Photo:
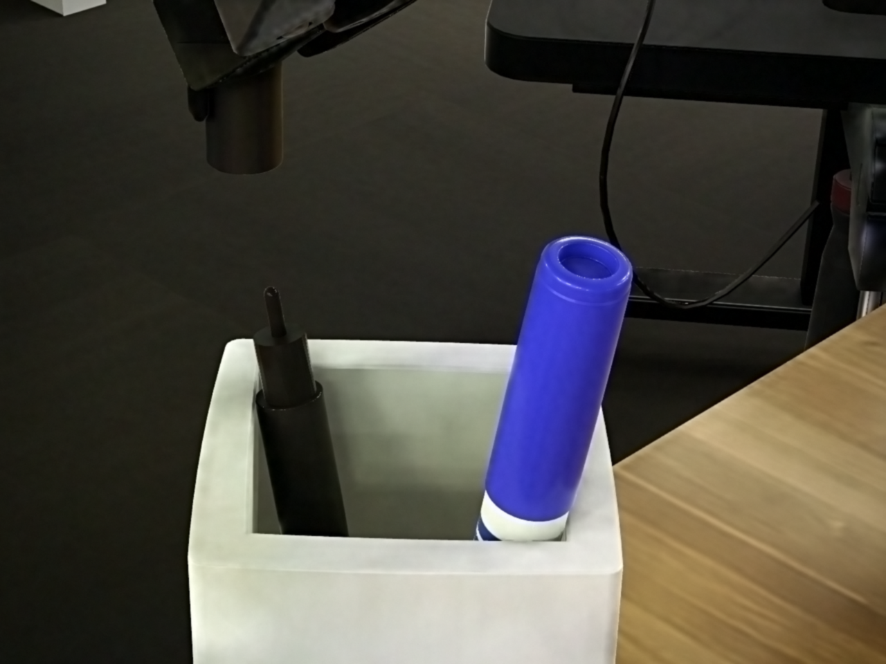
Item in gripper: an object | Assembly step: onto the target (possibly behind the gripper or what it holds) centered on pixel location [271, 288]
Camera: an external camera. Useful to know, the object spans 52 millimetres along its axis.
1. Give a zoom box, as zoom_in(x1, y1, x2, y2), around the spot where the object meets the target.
zoom_in(130, 60, 420, 350)
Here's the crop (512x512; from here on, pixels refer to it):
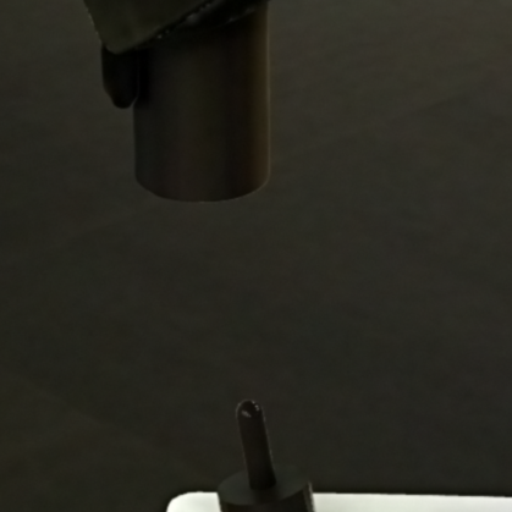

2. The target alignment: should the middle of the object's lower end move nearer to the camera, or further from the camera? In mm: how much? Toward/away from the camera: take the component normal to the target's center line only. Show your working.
Leading end at [202, 176], target at [249, 402]
Gap along the axis ≈ 24.5 mm
Pushed straight on, it lands at [207, 409]
Its miss has a component of 6.5 px nearer to the camera
Scale that way ≈ 5.02 px/mm
Offset = 6.5 / 5.02 = 1.3 mm
Answer: 1.3 mm further

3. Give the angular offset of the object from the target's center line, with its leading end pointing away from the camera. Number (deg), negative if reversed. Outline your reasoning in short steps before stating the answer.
Leading end at [202, 176]
10 mm back along its center line: [200, 75]
If it were straight, that would be at [200, 76]
The difference has a component of 1.0 px further from the camera
At about 4.38 px/mm, that's 1.0 / 4.38 = 0.2 mm
Its upper end leans asin(0.2 / 10) = 1° that way, so its leading end points nearer to the camera
Answer: -1

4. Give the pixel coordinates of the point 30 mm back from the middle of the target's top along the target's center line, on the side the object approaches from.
[244, 115]

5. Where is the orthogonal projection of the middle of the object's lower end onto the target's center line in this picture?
[245, 170]
